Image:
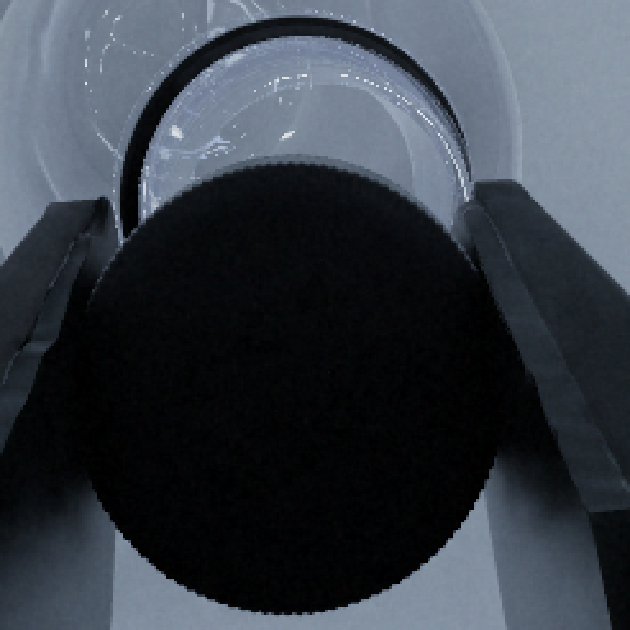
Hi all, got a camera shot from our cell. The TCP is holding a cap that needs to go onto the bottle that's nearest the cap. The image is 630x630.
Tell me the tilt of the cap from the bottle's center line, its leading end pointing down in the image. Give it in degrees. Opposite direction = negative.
5.9
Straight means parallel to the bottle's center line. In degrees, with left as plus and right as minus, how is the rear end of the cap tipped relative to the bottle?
+7.7°
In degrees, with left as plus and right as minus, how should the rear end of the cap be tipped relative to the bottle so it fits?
-7.7°
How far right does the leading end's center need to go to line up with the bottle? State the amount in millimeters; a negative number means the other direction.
3.1
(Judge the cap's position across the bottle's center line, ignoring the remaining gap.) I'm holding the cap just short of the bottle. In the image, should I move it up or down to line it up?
up
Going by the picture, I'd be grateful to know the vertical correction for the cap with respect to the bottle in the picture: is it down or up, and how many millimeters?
Up, 8.8 mm
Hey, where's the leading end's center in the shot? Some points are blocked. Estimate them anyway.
(292, 358)
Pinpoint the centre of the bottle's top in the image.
(321, 223)
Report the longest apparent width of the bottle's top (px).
323 px
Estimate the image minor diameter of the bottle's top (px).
306 px
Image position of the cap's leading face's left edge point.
(90, 362)
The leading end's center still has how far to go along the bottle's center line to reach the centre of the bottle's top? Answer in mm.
Hard to tell from nearly end-on: roughly 3 to 19 mm. A side view would settle it.
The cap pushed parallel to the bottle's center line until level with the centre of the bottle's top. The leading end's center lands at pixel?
(281, 338)
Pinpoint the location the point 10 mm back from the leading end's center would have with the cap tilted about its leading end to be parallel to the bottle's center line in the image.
(309, 393)
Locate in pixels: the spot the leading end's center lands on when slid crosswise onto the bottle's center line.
(333, 237)
